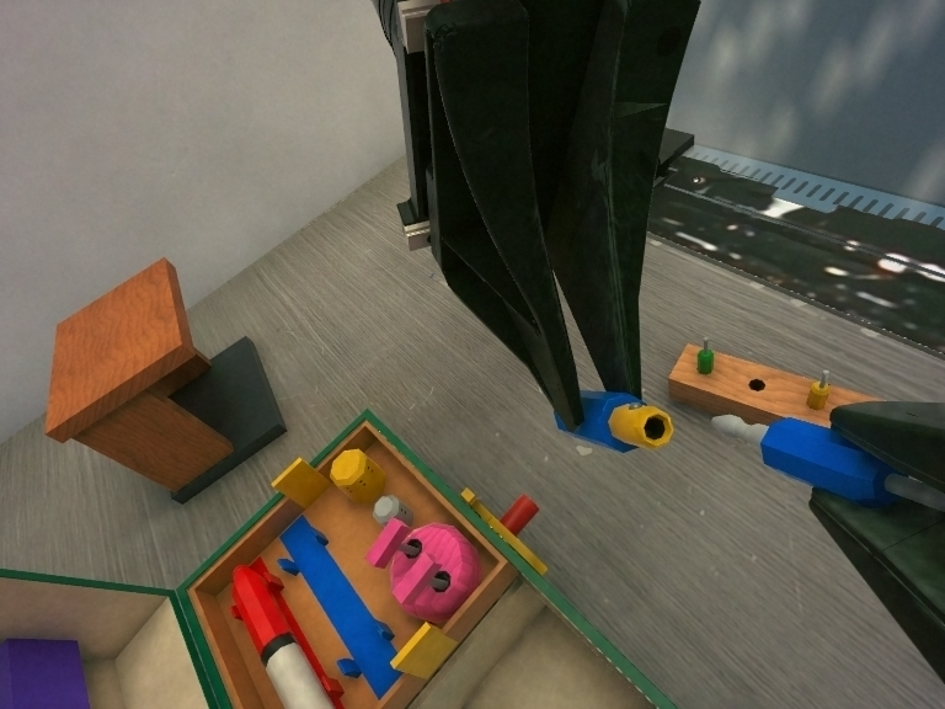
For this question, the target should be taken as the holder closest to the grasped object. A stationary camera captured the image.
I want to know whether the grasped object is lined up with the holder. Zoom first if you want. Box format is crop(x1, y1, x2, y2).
crop(460, 180, 870, 590)
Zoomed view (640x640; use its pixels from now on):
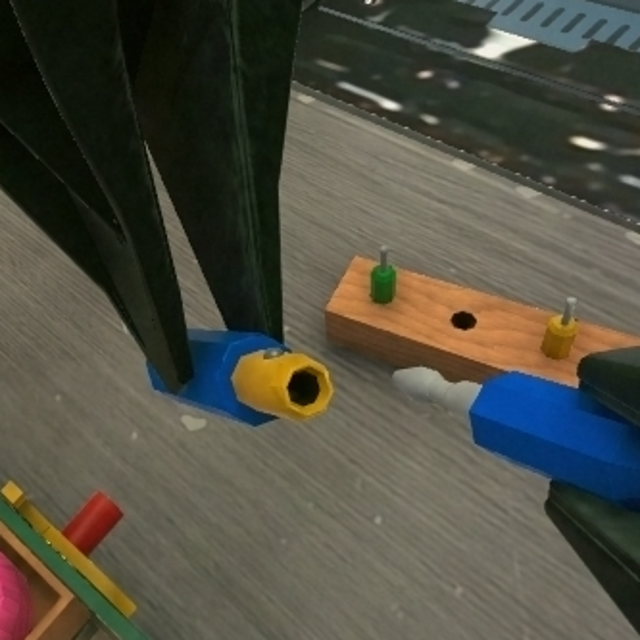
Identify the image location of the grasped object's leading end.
(397, 376)
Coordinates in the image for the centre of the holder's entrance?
(307, 389)
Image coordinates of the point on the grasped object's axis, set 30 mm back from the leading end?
(617, 453)
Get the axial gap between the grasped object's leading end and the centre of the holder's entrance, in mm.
33.2 mm
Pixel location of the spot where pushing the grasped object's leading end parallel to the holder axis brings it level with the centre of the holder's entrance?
(268, 356)
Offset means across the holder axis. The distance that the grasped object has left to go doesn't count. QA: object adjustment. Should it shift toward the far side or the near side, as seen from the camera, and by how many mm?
Far side, 8.3 mm
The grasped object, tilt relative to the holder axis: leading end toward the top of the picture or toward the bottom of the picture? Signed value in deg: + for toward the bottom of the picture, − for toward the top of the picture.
-8
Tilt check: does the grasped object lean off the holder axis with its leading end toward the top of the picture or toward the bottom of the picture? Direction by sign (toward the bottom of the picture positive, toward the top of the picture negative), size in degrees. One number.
-8
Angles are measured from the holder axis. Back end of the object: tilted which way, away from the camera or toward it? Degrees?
Away from the camera, 3°
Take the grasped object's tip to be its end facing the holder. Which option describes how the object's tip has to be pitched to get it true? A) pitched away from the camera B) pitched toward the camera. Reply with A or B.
A
